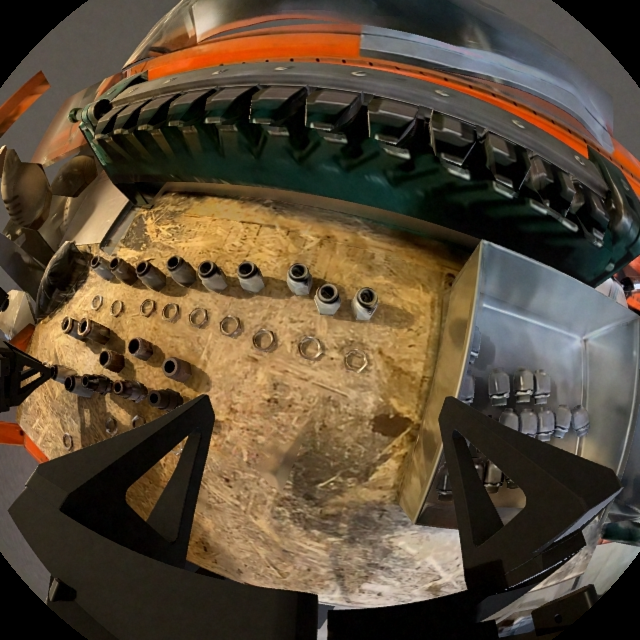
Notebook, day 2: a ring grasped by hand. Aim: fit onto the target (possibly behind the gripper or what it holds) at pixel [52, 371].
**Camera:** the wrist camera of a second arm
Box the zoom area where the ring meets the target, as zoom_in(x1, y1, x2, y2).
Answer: zoom_in(0, 330, 100, 430)
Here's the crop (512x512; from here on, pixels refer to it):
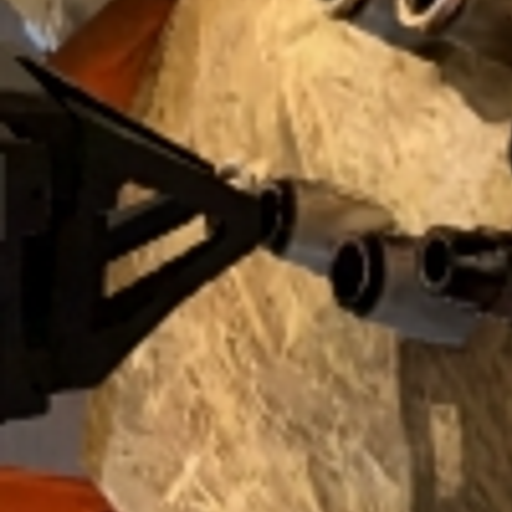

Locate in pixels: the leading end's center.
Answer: (235, 210)

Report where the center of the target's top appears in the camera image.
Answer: (266, 212)

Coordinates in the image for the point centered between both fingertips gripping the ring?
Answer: (234, 204)

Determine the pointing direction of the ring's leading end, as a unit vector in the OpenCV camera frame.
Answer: [-0.01, 0.33, 0.95]

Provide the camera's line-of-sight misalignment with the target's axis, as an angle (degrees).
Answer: 57

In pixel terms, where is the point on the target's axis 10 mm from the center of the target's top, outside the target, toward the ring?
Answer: (241, 205)

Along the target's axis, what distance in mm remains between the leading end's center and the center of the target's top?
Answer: 11.6 mm

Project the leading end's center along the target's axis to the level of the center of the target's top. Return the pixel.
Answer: (264, 218)

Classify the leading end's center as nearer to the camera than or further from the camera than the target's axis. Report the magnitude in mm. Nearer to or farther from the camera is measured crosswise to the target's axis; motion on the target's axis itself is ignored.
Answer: Unclear from this view: somewhere between 5.0 mm nearer and 8.0 mm further. A closer look or another angle would help.

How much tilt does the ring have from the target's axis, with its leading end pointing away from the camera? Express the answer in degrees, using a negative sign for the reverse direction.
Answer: 2

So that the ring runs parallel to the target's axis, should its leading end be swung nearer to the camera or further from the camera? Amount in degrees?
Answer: 2 deg nearer
